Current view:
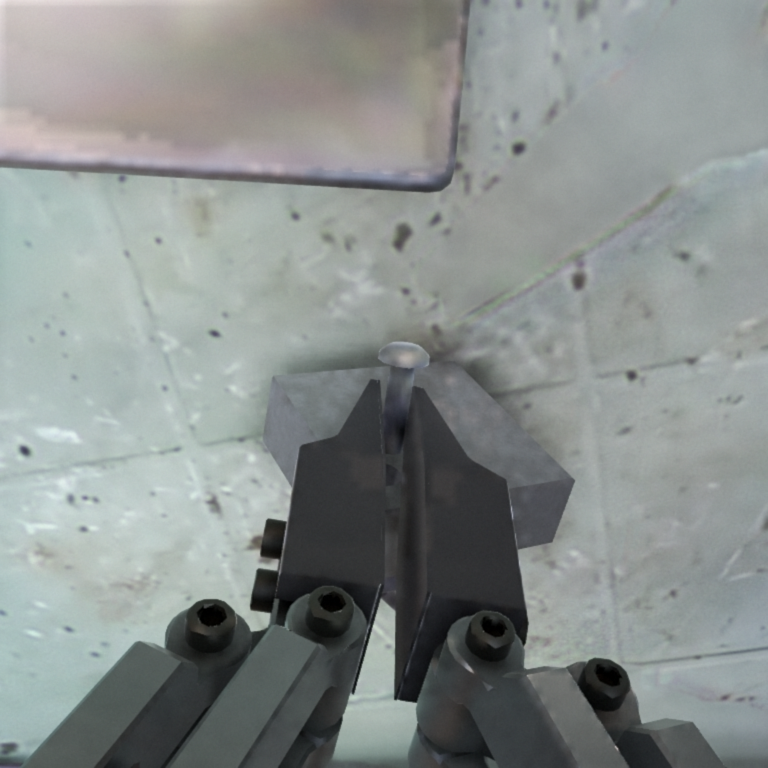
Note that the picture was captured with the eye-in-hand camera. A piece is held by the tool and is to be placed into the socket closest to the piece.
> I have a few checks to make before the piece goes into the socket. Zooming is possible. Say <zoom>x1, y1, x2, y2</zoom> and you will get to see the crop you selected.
<zoom>300, 330, 490, 520</zoom>
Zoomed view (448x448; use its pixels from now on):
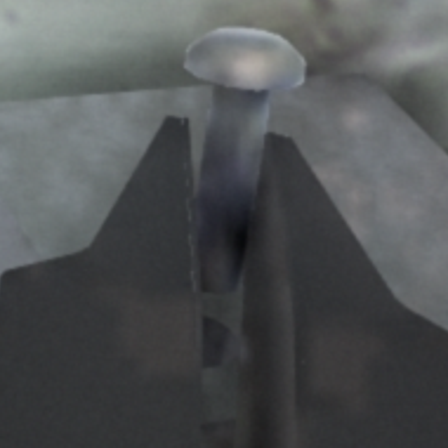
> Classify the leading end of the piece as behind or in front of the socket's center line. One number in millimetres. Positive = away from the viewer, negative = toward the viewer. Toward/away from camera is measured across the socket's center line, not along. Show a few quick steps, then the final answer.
Leading end at (213, 282), socket at (194, 340)
Gap along the axis ≈ 2.2 mm
Pushed straight in, it lands at (207, 304)
Its miss has a component of 38.1 px away from the viewer
Scale that way ≈ 7.35 px/mm
Offset = 38.1 / 7.35 = 5.2 mm
Final answer: 5.2
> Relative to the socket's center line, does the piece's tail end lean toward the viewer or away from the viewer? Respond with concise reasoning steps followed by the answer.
If it were straight, the piece would be seen about 57° from end-on
It's seen about 65° from end-on
Its tail end leans 65 - 57 = 8° away from the viewer, so its leading end points toward the viewer
Final answer: Away
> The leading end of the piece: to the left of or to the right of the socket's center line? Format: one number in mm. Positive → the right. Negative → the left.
0.3
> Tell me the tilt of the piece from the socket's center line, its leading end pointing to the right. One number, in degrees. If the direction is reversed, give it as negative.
4
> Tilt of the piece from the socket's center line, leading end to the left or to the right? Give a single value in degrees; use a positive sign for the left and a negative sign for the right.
-4
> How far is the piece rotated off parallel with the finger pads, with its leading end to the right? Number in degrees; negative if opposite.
3
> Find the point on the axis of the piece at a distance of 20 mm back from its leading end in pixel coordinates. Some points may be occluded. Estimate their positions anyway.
(249, 40)
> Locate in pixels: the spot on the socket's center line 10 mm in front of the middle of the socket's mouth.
(220, 232)
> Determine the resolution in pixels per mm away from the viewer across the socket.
7.6
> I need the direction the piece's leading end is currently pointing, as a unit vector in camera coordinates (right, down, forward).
[-0.13, 0.93, 0.35]
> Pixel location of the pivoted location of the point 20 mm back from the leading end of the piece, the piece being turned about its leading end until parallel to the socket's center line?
(266, 60)
